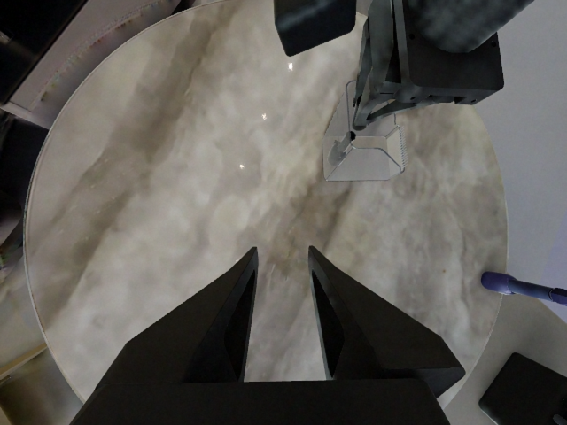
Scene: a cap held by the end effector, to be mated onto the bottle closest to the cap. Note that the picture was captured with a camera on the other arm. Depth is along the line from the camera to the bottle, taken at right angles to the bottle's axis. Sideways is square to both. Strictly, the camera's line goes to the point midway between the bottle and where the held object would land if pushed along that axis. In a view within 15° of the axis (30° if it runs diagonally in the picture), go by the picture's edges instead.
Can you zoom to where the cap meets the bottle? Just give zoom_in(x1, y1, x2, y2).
zoom_in(310, 80, 410, 180)
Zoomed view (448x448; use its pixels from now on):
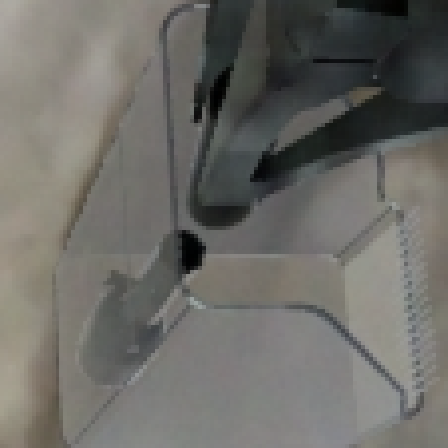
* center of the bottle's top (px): (181, 251)
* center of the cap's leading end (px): (222, 195)
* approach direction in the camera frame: [-0.01, 0.12, 0.99]
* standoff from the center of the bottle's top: 24.6 mm
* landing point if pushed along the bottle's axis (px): (187, 244)
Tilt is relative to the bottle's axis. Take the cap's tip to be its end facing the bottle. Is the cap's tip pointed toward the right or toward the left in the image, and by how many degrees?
Toward the right, 11.9°
